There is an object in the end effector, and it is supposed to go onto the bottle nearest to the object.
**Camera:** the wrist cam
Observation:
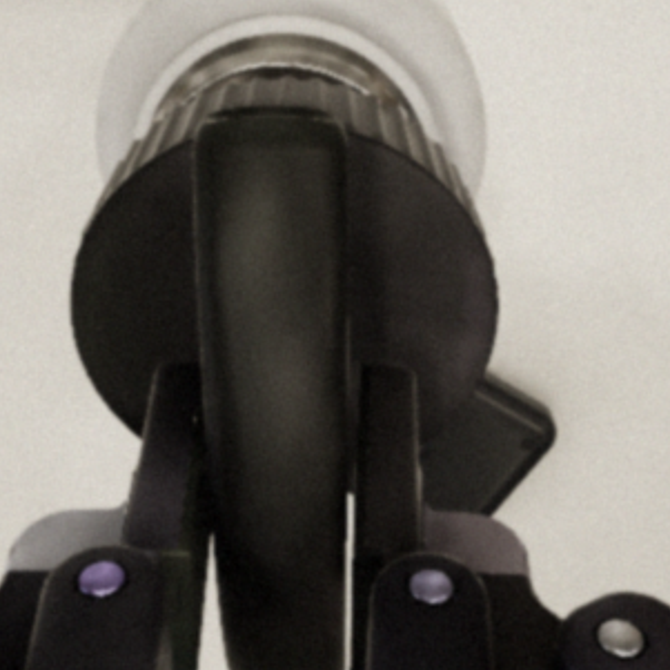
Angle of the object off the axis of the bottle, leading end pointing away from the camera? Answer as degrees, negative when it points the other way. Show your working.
If it were straight, the object would be seen about 24° from end-on
It's seen about 28° from end-on
Its rear end leans 28 - 24 = 4° further from the camera, so its leading end points nearer to the camera
Answer: -4
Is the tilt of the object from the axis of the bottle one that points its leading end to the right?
No
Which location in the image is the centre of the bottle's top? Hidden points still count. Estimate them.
(282, 202)
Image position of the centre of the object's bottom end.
(289, 259)
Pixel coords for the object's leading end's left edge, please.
(95, 235)
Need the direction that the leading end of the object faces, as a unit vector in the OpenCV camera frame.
[-0.05, -0.51, 0.86]
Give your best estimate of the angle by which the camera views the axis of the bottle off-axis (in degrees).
21°
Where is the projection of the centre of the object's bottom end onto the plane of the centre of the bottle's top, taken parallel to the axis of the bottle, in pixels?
(296, 205)
